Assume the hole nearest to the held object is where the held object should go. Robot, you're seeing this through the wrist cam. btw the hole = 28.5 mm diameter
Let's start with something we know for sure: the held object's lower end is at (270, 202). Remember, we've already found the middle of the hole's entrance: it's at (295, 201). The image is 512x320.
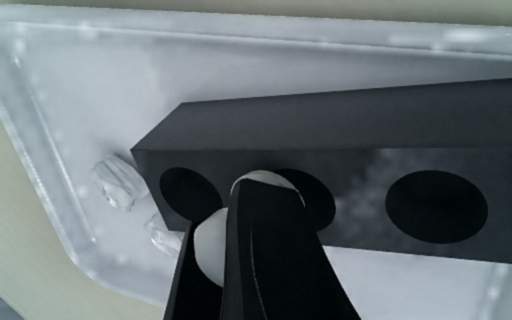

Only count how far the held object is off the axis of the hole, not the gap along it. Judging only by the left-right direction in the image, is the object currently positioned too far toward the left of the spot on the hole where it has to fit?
Yes

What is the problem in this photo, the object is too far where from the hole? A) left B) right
A

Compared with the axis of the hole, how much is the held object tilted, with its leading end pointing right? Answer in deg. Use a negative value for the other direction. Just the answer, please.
+6

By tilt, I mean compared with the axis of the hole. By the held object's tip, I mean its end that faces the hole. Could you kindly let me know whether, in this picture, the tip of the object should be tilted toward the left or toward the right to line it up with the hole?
The tip should be tilted toward the left.

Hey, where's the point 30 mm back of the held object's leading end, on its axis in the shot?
(226, 260)

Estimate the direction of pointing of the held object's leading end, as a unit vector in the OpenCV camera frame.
[0.47, -0.51, 0.72]

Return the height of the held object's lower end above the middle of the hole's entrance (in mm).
3.6 mm

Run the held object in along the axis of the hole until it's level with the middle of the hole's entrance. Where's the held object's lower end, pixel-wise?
(274, 195)

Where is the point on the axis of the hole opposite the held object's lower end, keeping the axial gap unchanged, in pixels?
(292, 208)

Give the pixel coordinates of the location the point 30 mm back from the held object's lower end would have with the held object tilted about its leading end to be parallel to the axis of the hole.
(234, 266)
